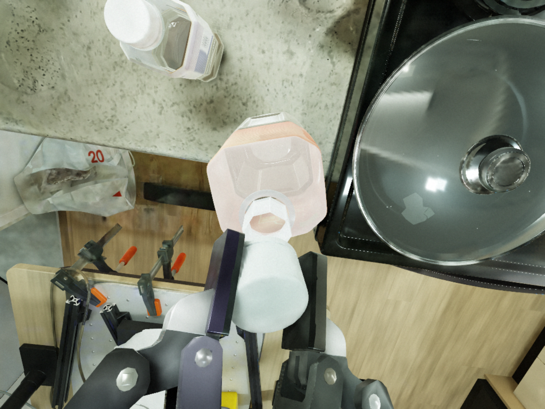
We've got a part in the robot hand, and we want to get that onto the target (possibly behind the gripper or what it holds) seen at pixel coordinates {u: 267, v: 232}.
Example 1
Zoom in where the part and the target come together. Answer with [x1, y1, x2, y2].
[190, 170, 360, 340]
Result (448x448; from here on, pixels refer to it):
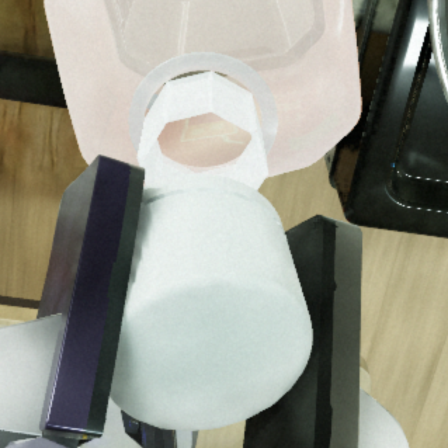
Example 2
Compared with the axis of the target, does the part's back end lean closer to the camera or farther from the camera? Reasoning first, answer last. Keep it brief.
Leading end at (189, 252)
20 mm back along its center line: (205, 344)
If it were straight, that would be at (184, 333)
The difference has a component of 11.6 px farther from the camera
At about 5.76 px/mm, that's 11.6 / 5.76 = 2.0 mm
Its back end leans asin(2.0 / 20) = 6° that way, so its leading end points closer to the camera
=> Farther
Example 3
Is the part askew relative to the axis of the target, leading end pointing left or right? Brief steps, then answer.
Leading end at (189, 252)
20 mm back along its center line: (205, 344)
If it were straight, that would be at (184, 333)
The difference has a component of 21.8 px right
At about 7.1 px/mm, that's 21.8 / 7.1 = 3.1 mm
Its back end leans asin(3.1 / 20) = 9° that way, so its leading end points left
=> Left
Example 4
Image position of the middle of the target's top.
(203, 165)
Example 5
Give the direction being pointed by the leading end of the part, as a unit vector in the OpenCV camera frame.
[-0.15, -0.46, 0.87]
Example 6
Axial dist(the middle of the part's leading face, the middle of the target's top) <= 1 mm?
No
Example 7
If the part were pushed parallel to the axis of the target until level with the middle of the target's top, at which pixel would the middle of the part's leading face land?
(194, 166)
